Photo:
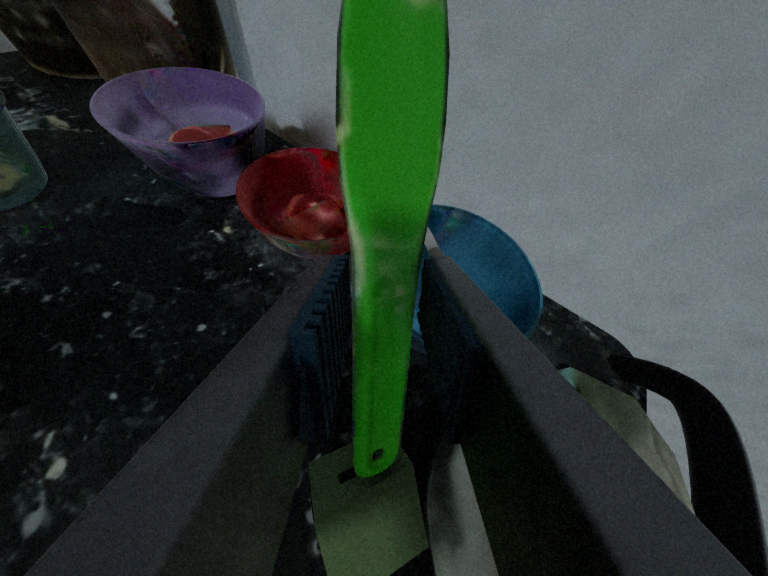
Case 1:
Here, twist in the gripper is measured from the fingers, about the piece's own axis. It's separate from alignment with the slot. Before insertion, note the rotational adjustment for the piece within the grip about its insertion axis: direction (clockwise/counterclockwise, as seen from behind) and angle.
Clockwise, 26°

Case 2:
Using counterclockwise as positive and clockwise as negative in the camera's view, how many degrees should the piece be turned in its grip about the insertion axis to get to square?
-26°

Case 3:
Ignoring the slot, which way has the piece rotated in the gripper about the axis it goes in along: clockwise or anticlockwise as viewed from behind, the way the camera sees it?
anticlockwise

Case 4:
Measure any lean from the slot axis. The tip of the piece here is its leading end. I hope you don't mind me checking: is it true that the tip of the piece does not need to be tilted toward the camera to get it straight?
No

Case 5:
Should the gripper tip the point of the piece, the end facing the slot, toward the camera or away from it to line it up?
Toward the camera

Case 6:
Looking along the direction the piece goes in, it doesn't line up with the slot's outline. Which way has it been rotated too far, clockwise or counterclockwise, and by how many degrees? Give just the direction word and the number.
counterclockwise 3

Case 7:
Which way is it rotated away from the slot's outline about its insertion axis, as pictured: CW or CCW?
CCW

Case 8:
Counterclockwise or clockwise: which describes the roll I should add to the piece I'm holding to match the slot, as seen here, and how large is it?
Clockwise, 3°.

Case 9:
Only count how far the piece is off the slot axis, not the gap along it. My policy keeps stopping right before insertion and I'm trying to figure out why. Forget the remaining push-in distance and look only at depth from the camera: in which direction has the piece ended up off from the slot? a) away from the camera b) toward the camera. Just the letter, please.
b

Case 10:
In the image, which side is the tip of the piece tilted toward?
Left

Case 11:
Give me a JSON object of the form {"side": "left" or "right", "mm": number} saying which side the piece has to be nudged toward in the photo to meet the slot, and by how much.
{"side": "left", "mm": 5.0}

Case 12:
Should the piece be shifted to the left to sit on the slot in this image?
Yes

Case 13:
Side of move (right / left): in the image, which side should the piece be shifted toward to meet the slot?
Left
